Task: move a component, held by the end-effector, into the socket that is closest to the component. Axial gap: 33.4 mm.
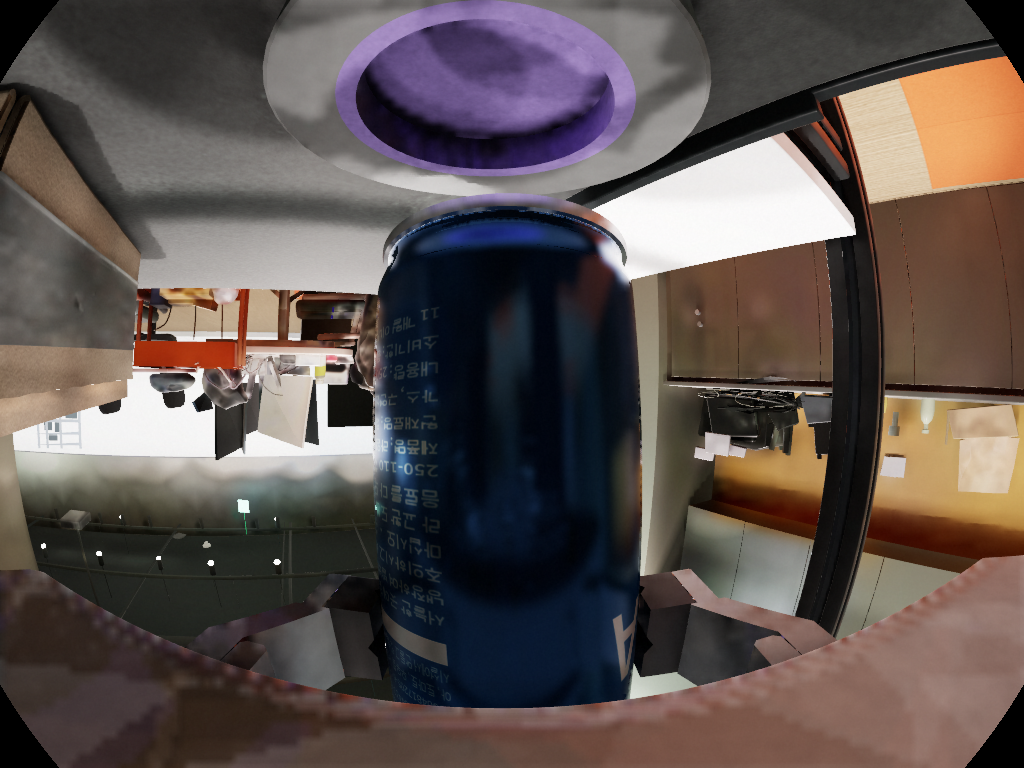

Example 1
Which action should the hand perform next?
Tilt the component's tail end 8° to the far side, pivoting on its leading end. Shift the component 5.5 mm left and 7.4 mm to the near side. Then push it straight in.
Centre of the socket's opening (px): (484, 111)
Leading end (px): (505, 257)
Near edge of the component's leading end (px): (511, 191)
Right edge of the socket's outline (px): (610, 120)
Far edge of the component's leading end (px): (501, 296)
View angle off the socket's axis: 53°
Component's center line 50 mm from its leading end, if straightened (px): (501, 489)
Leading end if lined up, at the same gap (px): (478, 246)
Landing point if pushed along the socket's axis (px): (507, 129)
